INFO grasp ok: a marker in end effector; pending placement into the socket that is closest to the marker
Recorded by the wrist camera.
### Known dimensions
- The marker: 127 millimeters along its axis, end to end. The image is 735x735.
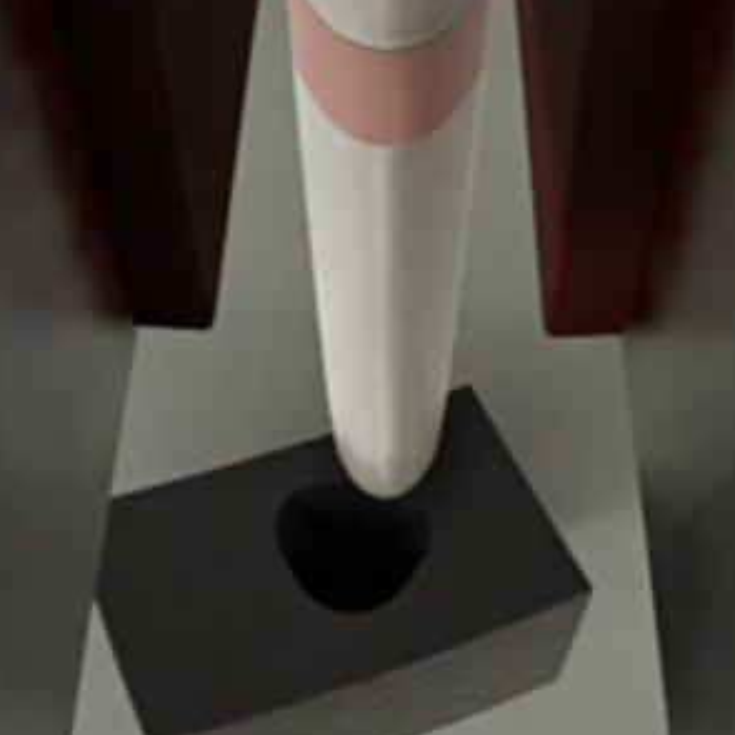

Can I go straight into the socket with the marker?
No. Swing the marker's rear end 7° farther from the camera, pivoting on its leading end. Move the marker 4 mm left and 12 mm closer to the camera. Then push it straight in.
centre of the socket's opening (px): (352, 540)
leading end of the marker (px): (386, 452)
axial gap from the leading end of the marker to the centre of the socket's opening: 1 mm
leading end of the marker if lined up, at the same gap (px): (352, 537)
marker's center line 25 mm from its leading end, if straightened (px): (385, 357)
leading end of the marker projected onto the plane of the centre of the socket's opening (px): (386, 456)
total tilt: 7°
